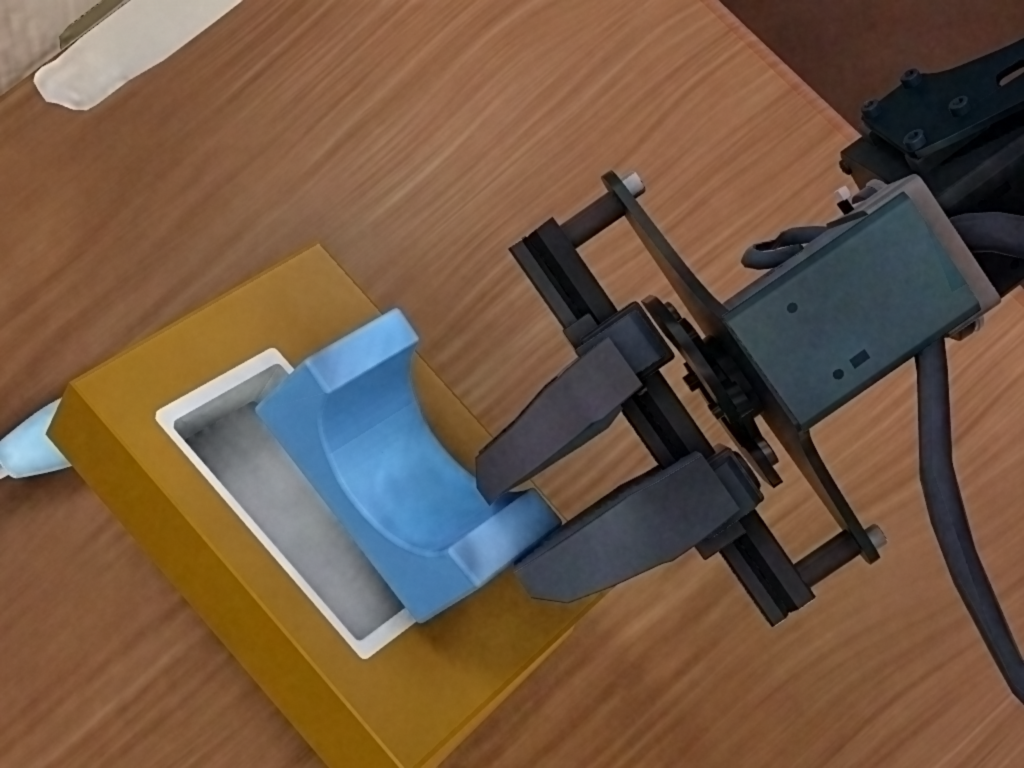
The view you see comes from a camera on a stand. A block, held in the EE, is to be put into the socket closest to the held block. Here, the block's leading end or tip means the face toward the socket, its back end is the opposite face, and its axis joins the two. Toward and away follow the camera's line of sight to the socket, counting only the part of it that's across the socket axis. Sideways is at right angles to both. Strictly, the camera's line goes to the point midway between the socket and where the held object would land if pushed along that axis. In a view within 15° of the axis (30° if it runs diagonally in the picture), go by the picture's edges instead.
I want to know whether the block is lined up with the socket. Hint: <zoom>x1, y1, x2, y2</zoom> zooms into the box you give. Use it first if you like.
<zoom>140, 138, 770, 768</zoom>
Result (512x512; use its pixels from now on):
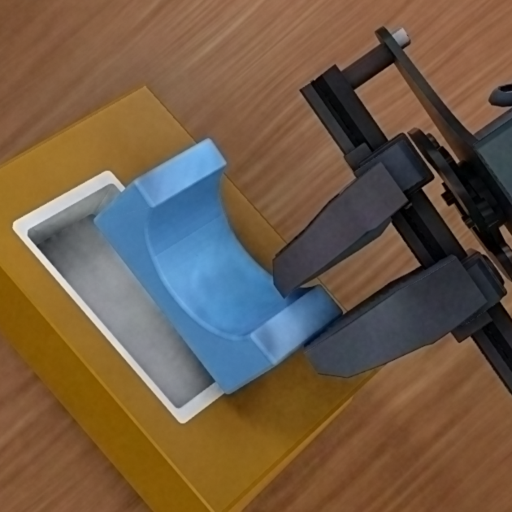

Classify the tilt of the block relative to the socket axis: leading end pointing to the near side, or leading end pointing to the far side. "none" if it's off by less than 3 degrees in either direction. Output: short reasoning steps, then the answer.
If it were straight, the block would be seen about 36° from end-on
It's seen about 34° from end-on
Its back end leans 36 - 34 = 2° to the near side, so its leading end points to the far side
Final answer: none

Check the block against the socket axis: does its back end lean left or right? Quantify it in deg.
Right, 6 degrees

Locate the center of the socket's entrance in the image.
(143, 291)

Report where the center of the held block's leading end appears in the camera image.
(194, 284)

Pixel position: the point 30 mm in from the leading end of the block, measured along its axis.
(242, 244)

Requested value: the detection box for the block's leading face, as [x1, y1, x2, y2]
[91, 175, 293, 400]

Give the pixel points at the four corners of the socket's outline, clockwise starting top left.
(24, 232), (109, 179), (258, 348), (180, 413)

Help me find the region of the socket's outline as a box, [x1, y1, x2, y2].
[24, 179, 258, 413]

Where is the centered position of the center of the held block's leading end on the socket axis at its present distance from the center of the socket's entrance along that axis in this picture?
(158, 272)

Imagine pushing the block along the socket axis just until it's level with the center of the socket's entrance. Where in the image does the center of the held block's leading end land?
(179, 303)

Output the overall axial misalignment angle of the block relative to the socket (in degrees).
6 degrees
